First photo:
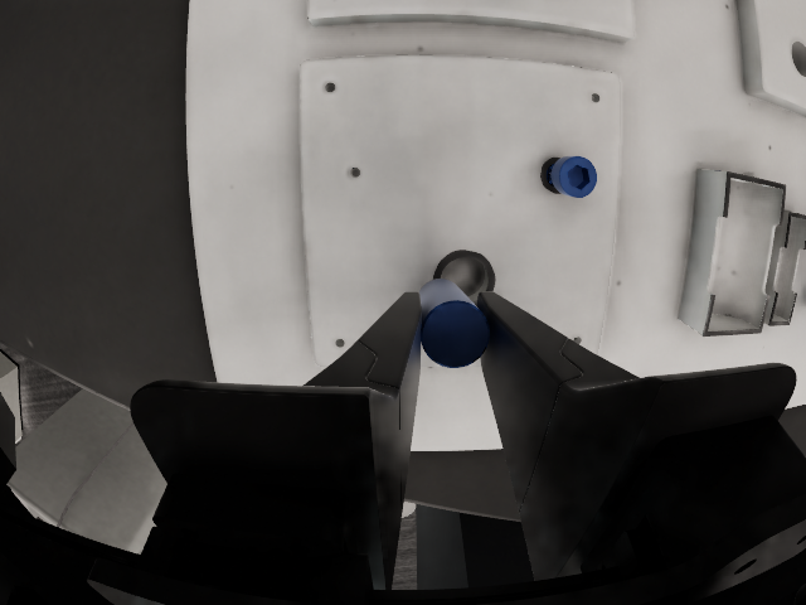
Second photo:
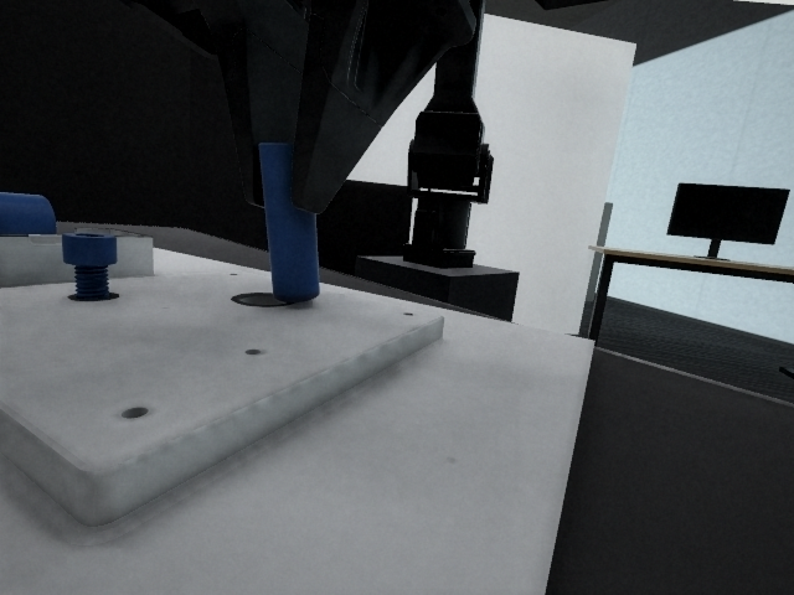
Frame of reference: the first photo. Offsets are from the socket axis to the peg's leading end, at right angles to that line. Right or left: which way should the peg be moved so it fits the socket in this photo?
right

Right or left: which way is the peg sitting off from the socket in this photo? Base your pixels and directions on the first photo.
left

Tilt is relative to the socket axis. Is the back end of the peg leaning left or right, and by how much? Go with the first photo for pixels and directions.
Right, 3.2°

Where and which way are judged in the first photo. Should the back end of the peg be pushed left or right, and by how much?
Left, 3.2°

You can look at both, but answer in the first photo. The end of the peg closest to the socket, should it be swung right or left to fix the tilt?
It should be swung right.

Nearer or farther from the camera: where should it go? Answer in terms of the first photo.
nearer

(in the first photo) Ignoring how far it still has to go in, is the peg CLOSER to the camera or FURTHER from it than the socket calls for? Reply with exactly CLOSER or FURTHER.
FURTHER

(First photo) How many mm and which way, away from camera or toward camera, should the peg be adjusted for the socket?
3 mm toward the camera.

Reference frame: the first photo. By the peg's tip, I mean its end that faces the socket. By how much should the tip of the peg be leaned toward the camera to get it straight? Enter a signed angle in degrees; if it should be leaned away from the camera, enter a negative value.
9.4°

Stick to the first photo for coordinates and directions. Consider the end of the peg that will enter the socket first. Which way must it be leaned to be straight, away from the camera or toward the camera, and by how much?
Toward the camera, 9.4°
